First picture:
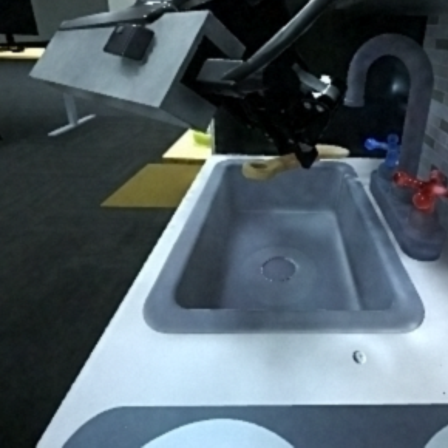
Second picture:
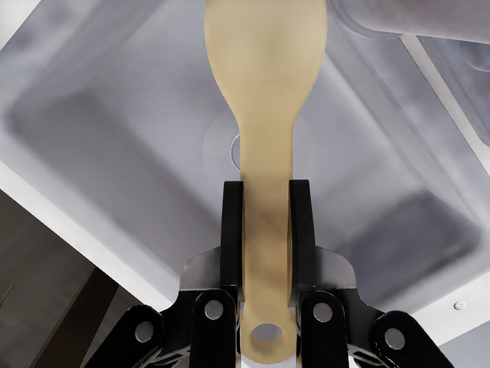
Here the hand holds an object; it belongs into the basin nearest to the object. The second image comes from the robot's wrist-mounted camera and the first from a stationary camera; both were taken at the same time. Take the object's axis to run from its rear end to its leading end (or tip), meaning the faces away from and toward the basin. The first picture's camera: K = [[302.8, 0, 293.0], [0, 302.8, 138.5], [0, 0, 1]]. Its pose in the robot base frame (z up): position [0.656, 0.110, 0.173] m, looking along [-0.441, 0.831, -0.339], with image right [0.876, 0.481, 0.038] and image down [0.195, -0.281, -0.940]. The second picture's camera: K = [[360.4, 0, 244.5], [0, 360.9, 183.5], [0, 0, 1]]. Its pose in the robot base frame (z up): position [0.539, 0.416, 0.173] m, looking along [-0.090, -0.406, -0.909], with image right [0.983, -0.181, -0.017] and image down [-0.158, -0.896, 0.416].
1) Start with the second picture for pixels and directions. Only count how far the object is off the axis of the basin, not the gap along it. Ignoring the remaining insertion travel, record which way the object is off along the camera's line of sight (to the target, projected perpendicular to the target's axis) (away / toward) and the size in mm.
Toward, 25.7 mm

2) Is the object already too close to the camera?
Yes

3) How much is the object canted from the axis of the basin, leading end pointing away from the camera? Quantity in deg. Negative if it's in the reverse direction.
8.1
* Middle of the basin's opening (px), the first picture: x=285, y=211
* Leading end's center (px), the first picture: x=303, y=161
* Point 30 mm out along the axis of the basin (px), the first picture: x=286, y=184
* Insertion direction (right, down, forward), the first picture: [-0.04, 0.94, 0.34]
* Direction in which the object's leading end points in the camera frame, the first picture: [-0.12, 0.97, 0.23]
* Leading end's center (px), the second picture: x=264, y=177
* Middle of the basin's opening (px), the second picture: x=260, y=186
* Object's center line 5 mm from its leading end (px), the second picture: x=264, y=180
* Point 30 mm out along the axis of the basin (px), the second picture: x=261, y=215
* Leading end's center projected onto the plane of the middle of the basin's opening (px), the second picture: x=261, y=139
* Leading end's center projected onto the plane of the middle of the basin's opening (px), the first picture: x=301, y=201
